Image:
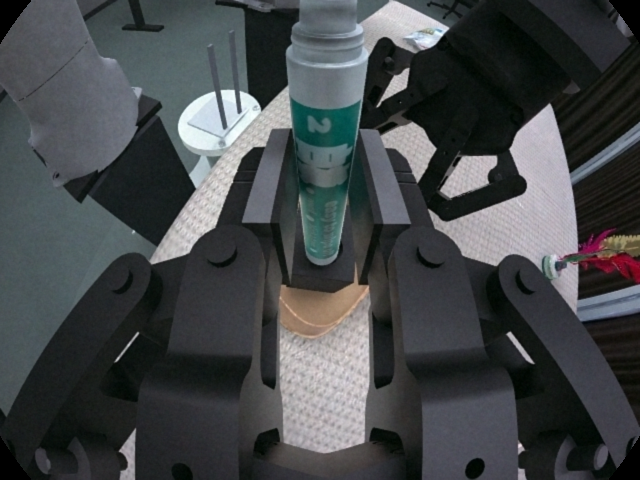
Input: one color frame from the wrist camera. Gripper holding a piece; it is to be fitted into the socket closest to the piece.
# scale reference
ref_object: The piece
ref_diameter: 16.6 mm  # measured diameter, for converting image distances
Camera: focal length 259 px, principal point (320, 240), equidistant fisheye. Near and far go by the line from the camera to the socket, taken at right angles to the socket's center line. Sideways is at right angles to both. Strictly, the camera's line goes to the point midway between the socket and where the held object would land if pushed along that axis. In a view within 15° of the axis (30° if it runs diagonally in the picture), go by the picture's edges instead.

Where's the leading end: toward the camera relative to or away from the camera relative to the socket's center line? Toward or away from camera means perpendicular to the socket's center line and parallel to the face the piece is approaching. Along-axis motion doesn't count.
Toward

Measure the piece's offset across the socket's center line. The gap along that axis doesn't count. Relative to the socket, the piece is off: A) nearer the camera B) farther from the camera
A

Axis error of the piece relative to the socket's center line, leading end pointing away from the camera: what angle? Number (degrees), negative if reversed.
-1
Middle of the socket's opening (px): (326, 247)
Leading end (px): (321, 250)
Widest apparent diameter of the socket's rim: 34 px
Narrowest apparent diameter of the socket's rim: 32 px
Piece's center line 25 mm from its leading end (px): (322, 228)
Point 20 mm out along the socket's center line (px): (334, 235)
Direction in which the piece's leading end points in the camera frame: [0.00, 0.41, 0.91]
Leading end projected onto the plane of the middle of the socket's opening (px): (320, 252)
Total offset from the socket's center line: 0.0045 m
